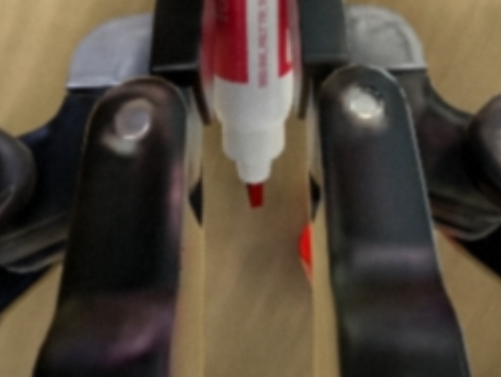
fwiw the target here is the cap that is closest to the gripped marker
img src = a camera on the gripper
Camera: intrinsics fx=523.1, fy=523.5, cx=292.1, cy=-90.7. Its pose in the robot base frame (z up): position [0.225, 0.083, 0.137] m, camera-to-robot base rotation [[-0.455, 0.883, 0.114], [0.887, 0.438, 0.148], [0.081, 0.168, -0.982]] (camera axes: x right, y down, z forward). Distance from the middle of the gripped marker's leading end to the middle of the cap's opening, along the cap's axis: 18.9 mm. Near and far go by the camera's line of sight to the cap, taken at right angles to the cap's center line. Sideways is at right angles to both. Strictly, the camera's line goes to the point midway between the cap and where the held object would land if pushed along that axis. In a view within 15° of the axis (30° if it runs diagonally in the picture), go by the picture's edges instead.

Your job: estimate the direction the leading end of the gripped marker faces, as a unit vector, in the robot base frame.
[0.89, 0.46, 0.02]
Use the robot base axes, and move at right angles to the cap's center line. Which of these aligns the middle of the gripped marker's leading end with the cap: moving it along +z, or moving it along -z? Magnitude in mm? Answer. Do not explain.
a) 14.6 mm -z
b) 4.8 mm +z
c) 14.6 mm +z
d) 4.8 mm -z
d
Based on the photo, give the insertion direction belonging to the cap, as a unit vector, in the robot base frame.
[0.62, 0.78, 0.00]
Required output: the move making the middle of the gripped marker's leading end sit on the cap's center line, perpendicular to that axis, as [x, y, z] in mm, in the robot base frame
[-7.7, 6.1, -4.8]
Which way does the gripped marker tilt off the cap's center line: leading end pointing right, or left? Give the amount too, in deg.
24° left
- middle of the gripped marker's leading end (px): (255, 203)
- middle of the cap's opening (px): (329, 235)
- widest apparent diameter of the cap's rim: 63 px
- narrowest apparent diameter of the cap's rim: 44 px
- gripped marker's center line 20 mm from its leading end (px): (254, 116)
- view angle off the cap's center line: 49°
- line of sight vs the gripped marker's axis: 52°
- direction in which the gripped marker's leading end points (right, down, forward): [0.01, 0.99, 0.14]
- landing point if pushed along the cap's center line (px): (291, 271)
